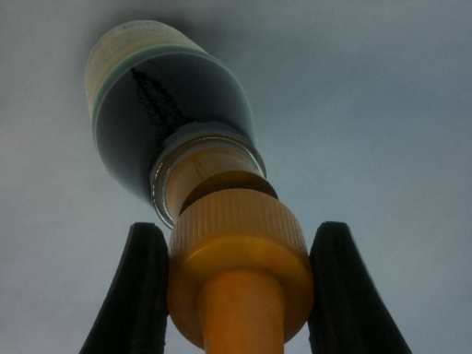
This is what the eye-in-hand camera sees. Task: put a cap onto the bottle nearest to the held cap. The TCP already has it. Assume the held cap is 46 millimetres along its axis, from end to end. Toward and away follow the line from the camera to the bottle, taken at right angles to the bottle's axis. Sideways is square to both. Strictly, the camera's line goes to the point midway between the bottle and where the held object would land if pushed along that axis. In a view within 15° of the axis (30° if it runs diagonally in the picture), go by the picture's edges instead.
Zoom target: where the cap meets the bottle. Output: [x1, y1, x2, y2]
[90, 74, 370, 354]
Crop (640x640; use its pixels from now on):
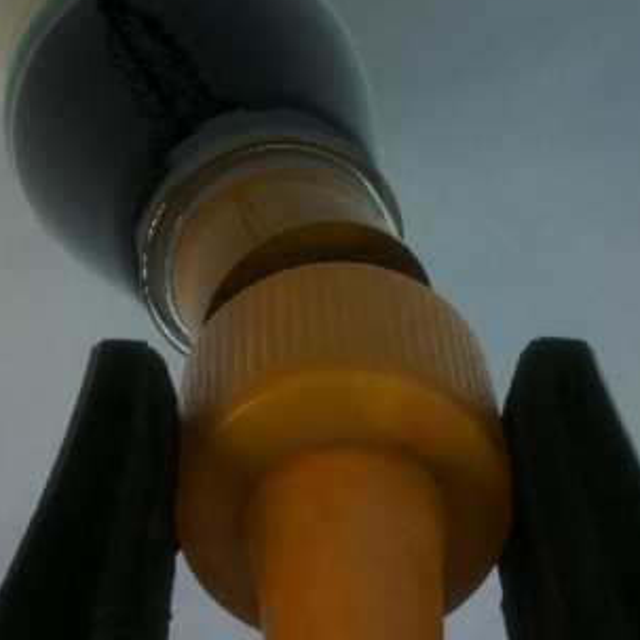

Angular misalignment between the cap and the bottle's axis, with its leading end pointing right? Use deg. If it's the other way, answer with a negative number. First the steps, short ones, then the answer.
Leading end at (335, 400)
30 mm back along its center line: (351, 598)
If it were straight, that would be at (446, 592)
The difference has a component of 84.0 px left
At about 12.76 px/mm, that's 84.0 / 12.76 = 6.6 mm
Its back end leans asin(6.6 / 30) = 13° that way, so its leading end points right
Final answer: 13

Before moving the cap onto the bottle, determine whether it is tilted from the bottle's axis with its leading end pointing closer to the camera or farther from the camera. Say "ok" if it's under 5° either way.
Farther

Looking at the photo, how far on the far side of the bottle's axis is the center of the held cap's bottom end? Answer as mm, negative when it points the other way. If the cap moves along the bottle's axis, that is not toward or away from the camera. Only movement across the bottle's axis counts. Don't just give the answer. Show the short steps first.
Leading end at (335, 400), bottle at (321, 333)
Gap along the axis ≈ 4.9 mm
Pushed straight on, it lands at (322, 376)
Its miss has a component of 37.3 px farther from the camera
Scale that way ≈ 8.04 px/mm
Offset = 37.3 / 8.04 = 4.6 mm
Final answer: 4.6

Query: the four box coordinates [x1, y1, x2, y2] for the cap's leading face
[179, 259, 490, 527]

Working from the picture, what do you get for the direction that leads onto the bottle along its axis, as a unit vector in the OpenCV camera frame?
[-0.29, -0.39, 0.87]

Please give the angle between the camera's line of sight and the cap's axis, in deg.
31°

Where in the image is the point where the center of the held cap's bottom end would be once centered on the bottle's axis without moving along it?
(335, 356)
